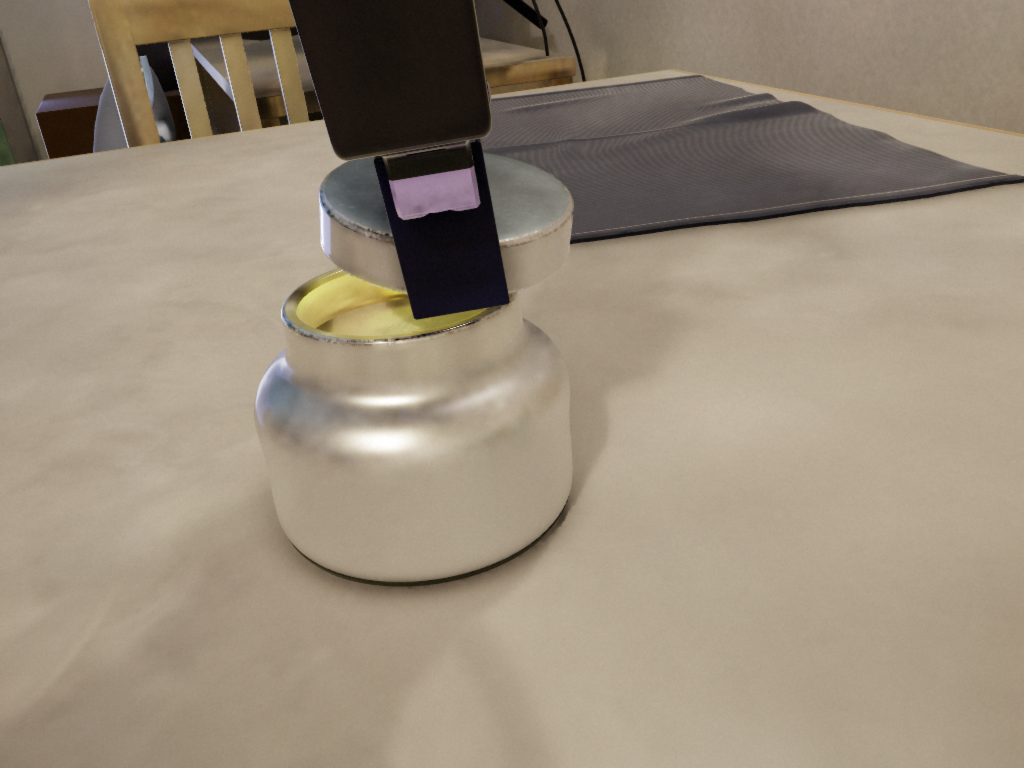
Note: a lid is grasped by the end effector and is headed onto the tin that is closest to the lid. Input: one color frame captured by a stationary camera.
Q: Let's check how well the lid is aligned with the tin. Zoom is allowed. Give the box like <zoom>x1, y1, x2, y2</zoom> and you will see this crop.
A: <zoom>240, 60, 780, 600</zoom>
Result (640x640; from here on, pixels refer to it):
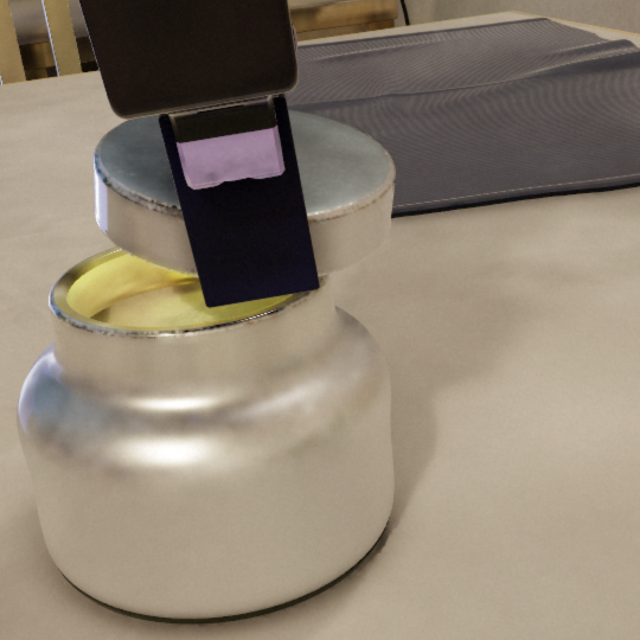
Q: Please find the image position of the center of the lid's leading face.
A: (244, 212)
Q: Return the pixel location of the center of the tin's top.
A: (189, 274)
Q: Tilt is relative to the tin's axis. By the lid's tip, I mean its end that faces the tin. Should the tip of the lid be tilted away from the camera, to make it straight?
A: No
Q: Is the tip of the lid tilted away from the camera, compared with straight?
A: Yes
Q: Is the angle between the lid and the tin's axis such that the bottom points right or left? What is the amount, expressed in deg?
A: left, 7°
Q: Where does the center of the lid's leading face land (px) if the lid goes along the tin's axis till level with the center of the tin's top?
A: (248, 249)
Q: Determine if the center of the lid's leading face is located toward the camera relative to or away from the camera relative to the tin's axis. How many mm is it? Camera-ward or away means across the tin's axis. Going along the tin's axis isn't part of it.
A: away, 11.6 mm
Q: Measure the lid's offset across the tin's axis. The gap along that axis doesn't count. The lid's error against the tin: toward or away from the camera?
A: Away
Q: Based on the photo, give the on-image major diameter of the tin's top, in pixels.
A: 282 px
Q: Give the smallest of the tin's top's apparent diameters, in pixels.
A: 101 px
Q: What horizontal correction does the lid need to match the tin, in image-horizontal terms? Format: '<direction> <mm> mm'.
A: left 13.2 mm
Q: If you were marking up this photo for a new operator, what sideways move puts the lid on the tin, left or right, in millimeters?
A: Left, 13.2 mm
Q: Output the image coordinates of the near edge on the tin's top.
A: (192, 331)
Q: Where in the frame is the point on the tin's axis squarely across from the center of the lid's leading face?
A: (184, 235)
